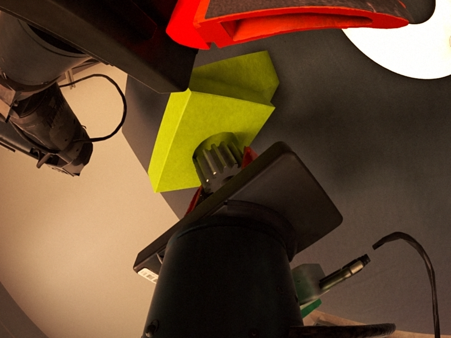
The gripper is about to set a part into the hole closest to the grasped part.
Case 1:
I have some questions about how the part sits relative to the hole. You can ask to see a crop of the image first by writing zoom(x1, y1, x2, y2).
zoom(160, 120, 270, 230)
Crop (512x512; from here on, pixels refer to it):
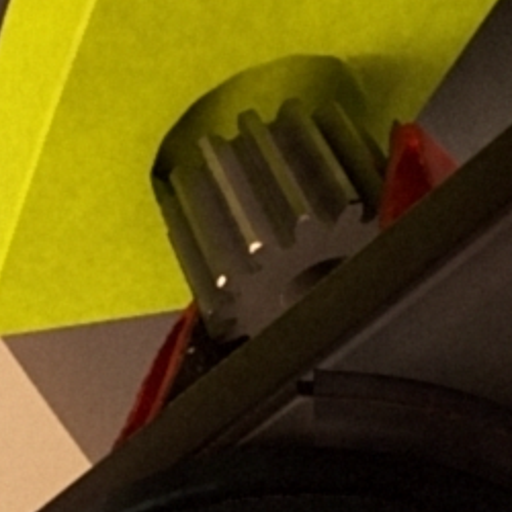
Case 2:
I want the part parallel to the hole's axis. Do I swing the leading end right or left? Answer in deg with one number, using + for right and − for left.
-2
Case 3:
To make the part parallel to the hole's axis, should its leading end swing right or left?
Left
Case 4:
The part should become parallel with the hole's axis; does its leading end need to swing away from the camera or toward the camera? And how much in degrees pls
Toward, 6 deg
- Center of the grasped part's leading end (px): (267, 182)
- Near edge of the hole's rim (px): (224, 79)
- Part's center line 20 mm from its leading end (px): (309, 262)
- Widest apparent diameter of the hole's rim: 238 px
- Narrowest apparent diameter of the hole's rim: 134 px
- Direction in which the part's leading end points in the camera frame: [-0.39, -0.73, 0.56]
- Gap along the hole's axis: 8.4 mm
